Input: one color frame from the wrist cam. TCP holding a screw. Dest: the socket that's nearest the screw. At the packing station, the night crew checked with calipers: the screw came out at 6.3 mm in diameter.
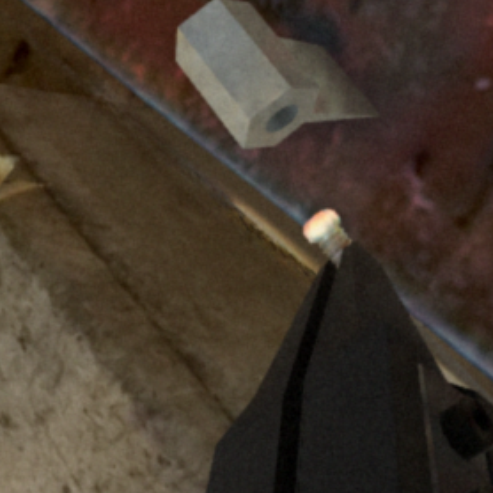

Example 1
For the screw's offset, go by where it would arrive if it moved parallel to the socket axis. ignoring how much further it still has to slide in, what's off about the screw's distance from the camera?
it's too close
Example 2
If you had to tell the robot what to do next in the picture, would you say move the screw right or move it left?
I'd say move it right.
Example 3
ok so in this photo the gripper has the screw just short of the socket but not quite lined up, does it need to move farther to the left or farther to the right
farther to the right
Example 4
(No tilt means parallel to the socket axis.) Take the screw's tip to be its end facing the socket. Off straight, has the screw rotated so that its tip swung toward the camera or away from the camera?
Toward the camera
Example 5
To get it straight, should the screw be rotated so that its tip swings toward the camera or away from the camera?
Away from the camera
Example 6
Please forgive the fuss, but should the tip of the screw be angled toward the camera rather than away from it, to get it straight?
No
